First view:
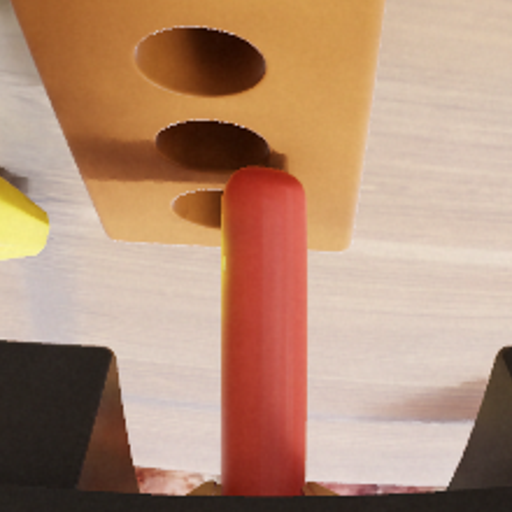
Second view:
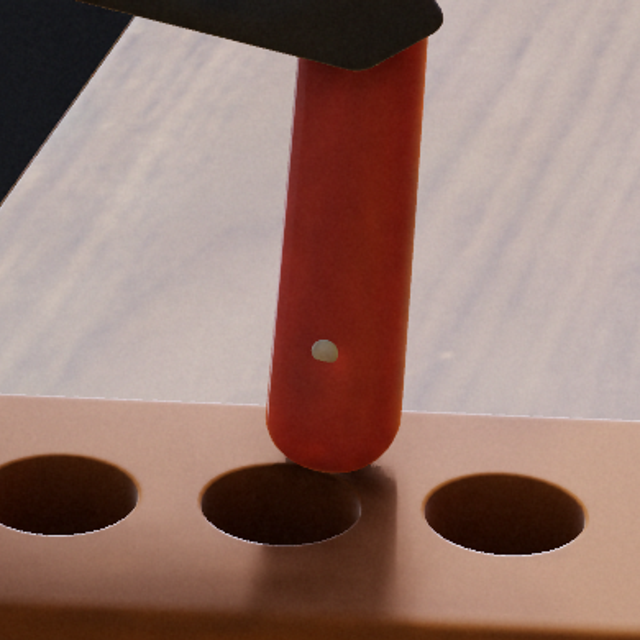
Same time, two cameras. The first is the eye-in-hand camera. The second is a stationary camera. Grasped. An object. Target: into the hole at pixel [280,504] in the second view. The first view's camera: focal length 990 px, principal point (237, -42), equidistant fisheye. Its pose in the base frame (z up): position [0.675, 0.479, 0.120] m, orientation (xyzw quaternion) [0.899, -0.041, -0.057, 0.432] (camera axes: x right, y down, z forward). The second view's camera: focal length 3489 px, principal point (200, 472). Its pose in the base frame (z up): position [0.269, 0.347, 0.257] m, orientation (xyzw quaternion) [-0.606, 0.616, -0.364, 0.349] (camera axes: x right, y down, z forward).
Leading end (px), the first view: (264, 173)
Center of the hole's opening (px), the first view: (212, 147)
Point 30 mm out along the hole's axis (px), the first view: (197, 309)
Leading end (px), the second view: (330, 458)
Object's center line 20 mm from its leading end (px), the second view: (338, 319)
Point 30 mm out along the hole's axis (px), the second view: (286, 288)
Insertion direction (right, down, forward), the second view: [-0.01, 0.87, 0.49]
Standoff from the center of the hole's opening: 1.7 mm
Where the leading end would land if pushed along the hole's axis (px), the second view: (329, 470)
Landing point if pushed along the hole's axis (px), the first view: (264, 164)

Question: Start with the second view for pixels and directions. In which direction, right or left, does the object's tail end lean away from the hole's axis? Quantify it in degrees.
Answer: 1 degree right

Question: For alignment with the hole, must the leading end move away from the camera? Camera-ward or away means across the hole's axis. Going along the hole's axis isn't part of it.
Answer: No

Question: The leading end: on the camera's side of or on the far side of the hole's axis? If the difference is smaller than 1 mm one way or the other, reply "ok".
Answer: Far side

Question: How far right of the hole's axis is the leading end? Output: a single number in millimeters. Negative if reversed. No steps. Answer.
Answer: 6.0

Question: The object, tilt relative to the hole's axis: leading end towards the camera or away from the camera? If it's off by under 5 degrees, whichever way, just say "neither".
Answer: neither

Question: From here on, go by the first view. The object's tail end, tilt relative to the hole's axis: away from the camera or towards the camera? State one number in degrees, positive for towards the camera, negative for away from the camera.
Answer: -1
